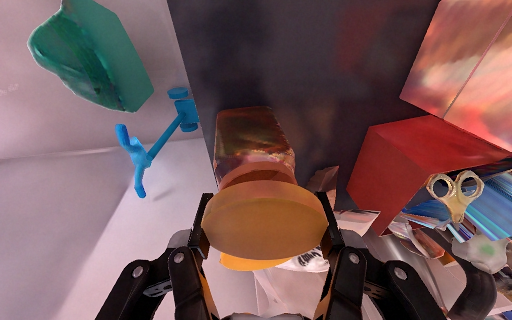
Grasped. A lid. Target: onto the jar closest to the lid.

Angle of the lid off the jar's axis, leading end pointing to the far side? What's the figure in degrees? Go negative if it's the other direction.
2

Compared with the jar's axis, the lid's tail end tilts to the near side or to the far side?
Near side

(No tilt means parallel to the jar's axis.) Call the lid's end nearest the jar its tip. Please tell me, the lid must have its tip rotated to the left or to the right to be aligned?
To the left.

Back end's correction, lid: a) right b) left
a

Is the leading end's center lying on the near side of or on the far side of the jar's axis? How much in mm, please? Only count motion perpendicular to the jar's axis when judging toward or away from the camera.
Near side, 22.6 mm

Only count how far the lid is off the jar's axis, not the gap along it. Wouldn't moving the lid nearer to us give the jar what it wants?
No

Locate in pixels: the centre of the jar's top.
[259, 197]

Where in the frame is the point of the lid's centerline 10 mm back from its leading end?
[264, 234]

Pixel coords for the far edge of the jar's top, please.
[263, 217]

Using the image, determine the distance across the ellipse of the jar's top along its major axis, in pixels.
81 px

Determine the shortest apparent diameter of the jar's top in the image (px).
49 px

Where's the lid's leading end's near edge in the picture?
[256, 180]

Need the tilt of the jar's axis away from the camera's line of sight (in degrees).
54 degrees

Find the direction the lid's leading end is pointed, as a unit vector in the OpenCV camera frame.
[0.01, -0.64, 0.77]

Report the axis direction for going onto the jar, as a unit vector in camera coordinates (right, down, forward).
[-0.14, -0.65, 0.75]

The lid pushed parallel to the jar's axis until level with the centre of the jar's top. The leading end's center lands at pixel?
[256, 181]
